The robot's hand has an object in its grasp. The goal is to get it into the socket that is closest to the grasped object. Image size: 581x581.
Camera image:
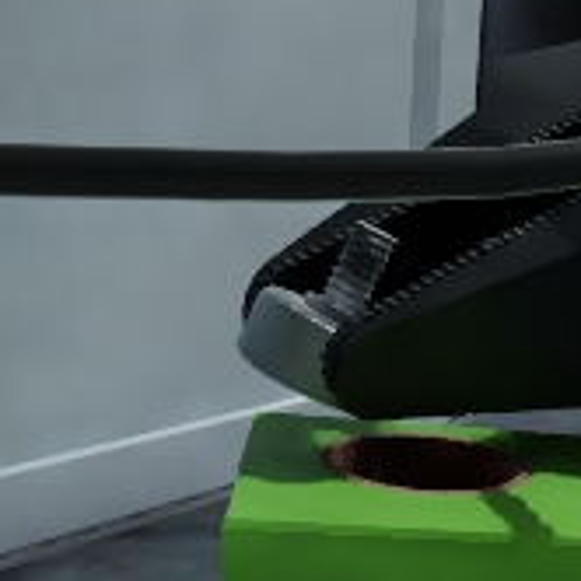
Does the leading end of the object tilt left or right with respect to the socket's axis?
left

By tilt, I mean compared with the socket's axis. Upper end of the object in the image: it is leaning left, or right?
right

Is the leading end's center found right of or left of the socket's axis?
left

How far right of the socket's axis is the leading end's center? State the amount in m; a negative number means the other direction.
-0.0094

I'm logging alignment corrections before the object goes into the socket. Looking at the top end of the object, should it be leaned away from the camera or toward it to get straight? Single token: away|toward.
toward

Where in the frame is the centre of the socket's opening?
(426, 461)

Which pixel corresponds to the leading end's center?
(303, 382)

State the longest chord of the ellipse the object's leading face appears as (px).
153

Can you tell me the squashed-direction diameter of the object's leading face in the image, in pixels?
26

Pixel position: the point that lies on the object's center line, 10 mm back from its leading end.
(360, 264)

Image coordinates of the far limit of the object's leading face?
(305, 369)

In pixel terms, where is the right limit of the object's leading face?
(372, 415)

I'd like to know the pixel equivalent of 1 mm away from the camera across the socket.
3.8

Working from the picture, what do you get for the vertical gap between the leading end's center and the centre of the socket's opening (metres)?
0.0053

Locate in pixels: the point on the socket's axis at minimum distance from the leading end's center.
(430, 395)

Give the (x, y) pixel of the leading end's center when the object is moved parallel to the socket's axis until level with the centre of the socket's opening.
(301, 450)

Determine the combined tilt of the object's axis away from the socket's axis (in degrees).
23
